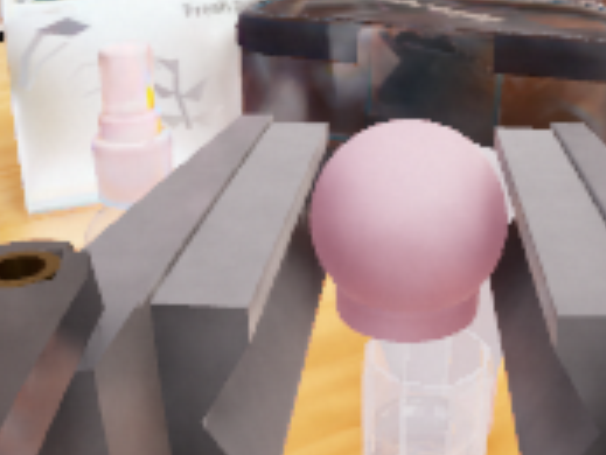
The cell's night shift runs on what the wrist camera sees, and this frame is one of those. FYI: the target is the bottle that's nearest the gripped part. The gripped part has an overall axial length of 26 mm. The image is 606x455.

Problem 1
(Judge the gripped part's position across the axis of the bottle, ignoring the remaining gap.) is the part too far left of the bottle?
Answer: yes
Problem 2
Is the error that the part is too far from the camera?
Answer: Yes
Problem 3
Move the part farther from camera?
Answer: No
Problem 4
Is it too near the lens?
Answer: No
